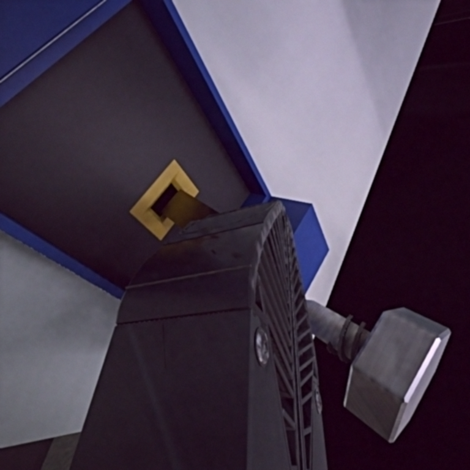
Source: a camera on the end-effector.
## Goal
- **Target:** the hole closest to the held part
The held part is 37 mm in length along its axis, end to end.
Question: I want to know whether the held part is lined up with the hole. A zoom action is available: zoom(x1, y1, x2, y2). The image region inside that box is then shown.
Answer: zoom(110, 160, 210, 260)
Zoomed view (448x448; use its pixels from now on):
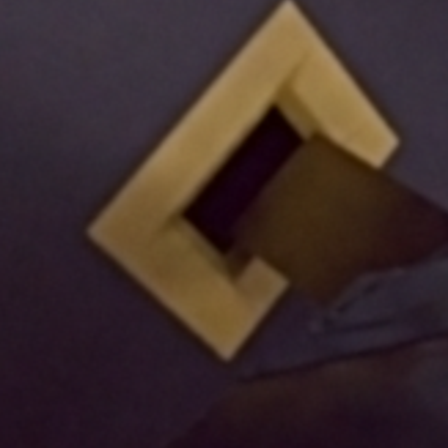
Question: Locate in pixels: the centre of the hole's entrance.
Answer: (258, 182)
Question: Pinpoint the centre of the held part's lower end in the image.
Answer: (287, 195)
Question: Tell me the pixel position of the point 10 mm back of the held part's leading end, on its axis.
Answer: (347, 236)
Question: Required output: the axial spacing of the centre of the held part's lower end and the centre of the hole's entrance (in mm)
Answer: 1
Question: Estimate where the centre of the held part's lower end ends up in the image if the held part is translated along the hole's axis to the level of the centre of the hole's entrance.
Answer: (277, 192)
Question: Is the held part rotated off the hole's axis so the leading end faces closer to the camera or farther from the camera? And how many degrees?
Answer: 4 deg farther
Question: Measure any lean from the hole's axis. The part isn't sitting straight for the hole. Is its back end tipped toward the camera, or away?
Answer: Toward
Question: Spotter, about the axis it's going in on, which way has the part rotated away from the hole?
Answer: Counterclockwise
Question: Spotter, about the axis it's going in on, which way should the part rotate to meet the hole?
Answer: Clockwise
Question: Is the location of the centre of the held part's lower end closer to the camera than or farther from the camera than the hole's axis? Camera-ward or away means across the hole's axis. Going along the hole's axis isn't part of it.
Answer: Farther
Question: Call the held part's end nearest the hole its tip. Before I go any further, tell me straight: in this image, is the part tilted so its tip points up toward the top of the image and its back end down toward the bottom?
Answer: Yes
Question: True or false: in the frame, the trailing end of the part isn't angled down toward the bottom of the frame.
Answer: False
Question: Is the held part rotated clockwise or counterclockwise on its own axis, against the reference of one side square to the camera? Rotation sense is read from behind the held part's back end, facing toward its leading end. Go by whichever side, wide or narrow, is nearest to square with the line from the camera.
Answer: Clockwise
